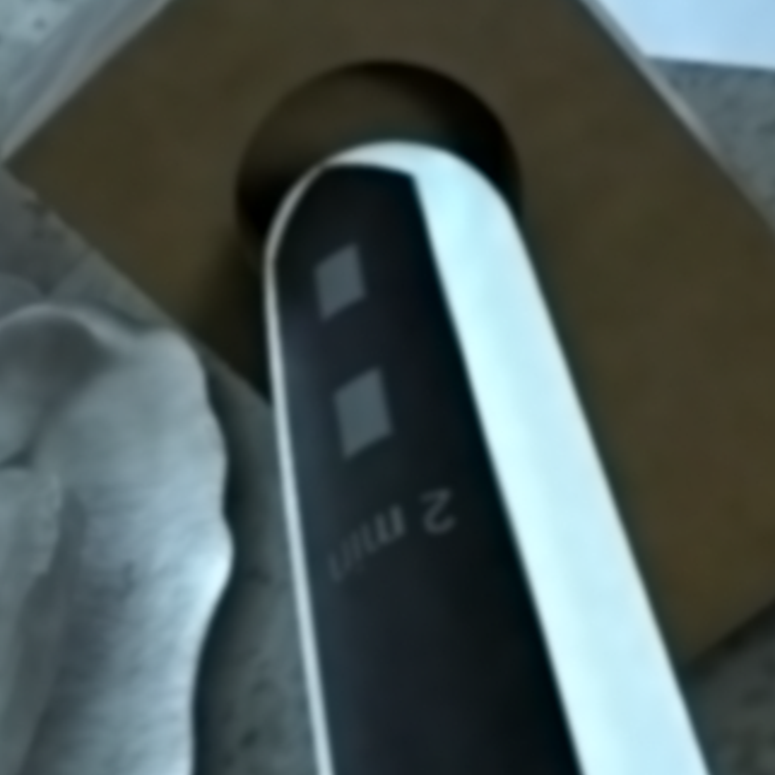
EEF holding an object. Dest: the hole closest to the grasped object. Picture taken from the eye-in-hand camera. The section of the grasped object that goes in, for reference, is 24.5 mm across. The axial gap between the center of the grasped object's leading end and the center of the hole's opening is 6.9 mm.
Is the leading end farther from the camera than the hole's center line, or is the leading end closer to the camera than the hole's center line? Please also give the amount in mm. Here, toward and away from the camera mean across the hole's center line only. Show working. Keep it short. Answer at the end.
Leading end at (389,248), hole at (379,203)
Gap along the axis ≈ 6.9 mm
Pushed straight in, it lands at (381,218)
Its miss has a component of 15.3 px farther from the camera
Scale that way ≈ 9.63 px/mm
Offset = 15.3 / 9.63 = 1.6 mm
Answer: 1.6 mm farther
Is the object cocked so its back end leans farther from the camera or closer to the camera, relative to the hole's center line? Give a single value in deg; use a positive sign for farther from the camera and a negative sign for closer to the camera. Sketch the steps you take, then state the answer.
Leading end at (389,248)
50 mm back along its center line: (463,590)
If it were straight, that would be at (467,541)
The difference has a component of 47.3 px farther from the camera
At about 11.1 px/mm, that's 47.3 / 11.1 = 4.3 mm
Its back end leans asin(4.3 / 50) = 5° that way, so its leading end points closer to the camera
Answer: 5
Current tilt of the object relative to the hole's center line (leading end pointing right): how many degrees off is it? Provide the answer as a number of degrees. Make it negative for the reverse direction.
1
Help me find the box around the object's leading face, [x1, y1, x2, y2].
[268, 136, 509, 352]
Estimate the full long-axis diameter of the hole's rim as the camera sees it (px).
290
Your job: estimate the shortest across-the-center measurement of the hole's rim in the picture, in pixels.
272
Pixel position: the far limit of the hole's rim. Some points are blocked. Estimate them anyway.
(413,330)
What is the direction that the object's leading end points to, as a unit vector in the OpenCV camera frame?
[-0.11, -0.65, 0.75]
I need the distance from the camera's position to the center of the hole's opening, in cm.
18.8 cm
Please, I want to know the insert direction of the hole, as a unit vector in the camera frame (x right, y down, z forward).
[-0.12, -0.58, 0.80]
